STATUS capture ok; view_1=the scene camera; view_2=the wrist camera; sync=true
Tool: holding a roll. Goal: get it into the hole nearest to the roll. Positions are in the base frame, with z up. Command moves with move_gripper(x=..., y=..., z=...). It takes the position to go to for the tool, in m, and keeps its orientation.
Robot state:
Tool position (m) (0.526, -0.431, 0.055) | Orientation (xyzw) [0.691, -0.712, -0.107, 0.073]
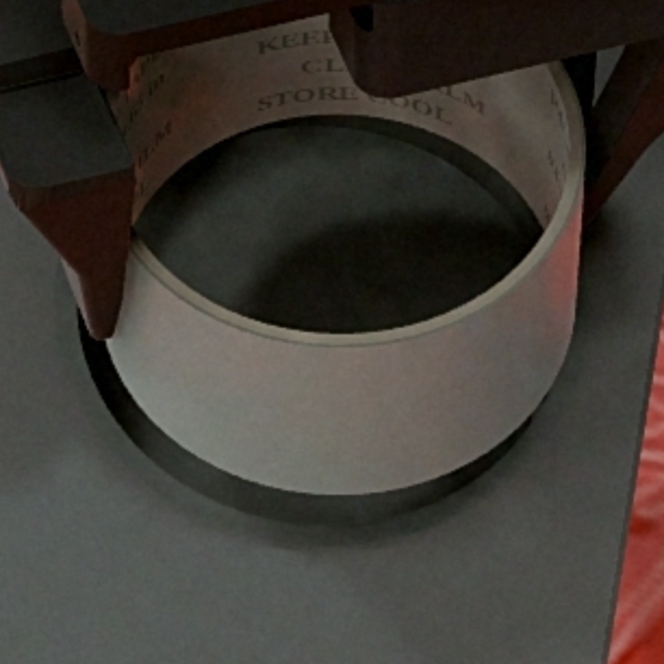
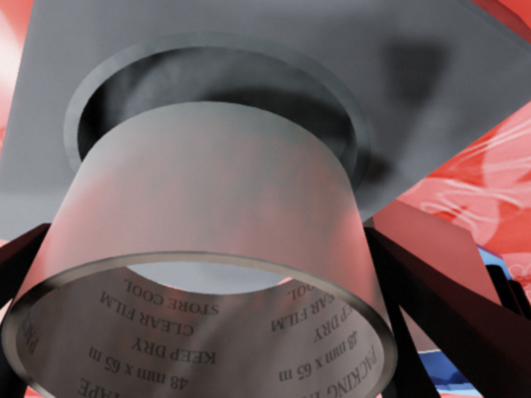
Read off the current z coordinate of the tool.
0.055 m
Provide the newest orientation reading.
[0.691, -0.712, -0.107, 0.073]
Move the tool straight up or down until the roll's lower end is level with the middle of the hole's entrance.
move_gripper(x=0.526, y=-0.431, z=0.039)
